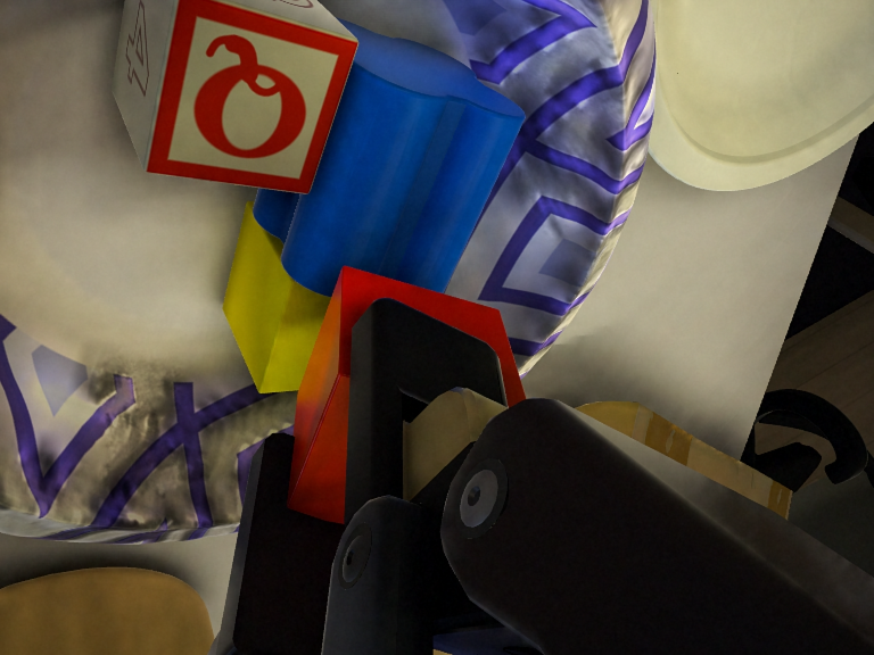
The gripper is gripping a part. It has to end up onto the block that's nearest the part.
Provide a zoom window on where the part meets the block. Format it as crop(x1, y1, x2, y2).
crop(190, 70, 680, 560)
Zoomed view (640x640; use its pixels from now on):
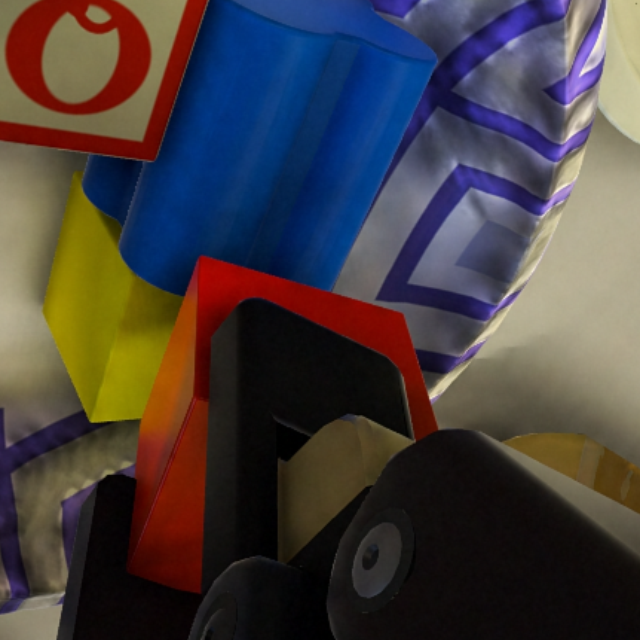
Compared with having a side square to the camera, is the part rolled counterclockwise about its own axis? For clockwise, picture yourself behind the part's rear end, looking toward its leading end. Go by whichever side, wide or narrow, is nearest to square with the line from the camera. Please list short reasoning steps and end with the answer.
Across its leading end, its midline runs from (167,342) to (363,392)
Square to the camera, that would run from (164,376) to (371,360)
So it's rolled about 23° clockwise
Answer: no
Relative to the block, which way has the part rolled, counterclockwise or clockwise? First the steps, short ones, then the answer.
Across its leading end, its midline runs from (167,342) to (363,392)
Matched to the block, that would run from (167,344) to (364,390)
So it's rolled about 2° clockwise
Answer: clockwise
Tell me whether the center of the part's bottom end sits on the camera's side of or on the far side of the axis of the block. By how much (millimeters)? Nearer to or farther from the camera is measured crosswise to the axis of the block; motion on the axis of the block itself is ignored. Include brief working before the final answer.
Leading end at (268,368), block at (197,350)
Gap along the axis ≈ 17.4 mm
Pushed straight on, it lands at (219,293)
Its miss has a component of 36.4 px towards the camera
Scale that way ≈ 4.51 px/mm
Offset = 36.4 / 4.51 = 8.1 mm
Answer: 8.1 mm to the camera's side
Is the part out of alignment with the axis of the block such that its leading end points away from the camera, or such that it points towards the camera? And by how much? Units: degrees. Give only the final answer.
17° away
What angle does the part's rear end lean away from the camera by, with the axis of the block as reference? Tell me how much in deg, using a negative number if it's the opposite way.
-17
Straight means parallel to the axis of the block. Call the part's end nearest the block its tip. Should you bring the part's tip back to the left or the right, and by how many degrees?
The left, 18°
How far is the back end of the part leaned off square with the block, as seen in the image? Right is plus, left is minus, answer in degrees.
-18°
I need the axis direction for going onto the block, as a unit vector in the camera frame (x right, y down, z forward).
[-0.47, -0.62, 0.63]
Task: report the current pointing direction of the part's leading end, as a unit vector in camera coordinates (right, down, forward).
[-0.09, -0.57, 0.82]
